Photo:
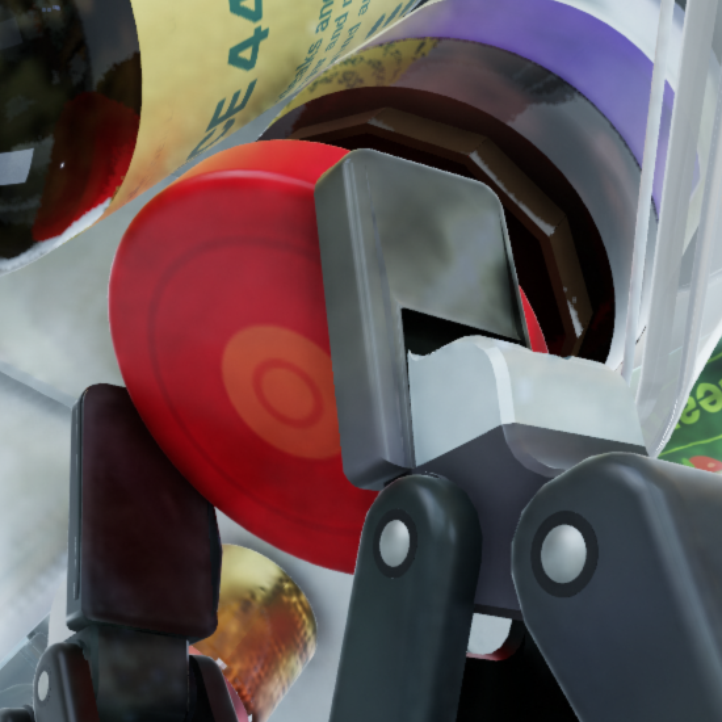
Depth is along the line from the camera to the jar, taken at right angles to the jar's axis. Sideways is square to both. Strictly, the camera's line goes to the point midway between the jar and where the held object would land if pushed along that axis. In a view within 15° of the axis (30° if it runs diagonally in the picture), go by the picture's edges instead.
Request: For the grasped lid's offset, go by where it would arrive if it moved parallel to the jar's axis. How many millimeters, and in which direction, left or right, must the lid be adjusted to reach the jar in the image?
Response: 1 mm, right

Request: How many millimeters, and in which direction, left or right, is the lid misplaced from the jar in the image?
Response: 1 mm, left

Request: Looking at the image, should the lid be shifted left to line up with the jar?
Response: No

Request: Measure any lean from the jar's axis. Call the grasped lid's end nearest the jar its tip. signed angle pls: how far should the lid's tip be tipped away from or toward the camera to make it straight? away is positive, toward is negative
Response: +3.7°

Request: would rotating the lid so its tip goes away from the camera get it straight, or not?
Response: yes

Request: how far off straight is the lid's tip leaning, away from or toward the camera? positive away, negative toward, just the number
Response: -3.7°
